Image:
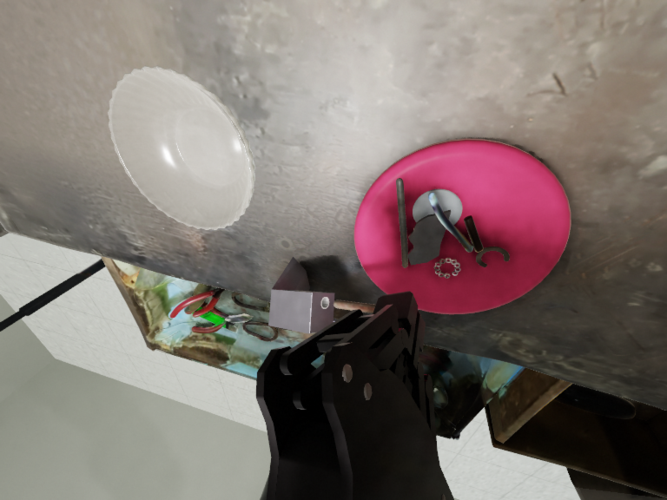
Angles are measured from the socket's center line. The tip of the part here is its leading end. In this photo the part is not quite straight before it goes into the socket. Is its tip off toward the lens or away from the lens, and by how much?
Away from the lens, 8°

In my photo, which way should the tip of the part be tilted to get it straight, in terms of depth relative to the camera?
Toward the camera

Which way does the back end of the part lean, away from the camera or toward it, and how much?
Toward the camera, 8 degrees.

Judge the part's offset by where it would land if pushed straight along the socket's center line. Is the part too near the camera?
Yes

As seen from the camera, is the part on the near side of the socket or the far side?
near

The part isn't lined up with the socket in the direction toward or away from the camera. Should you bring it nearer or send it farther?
Farther
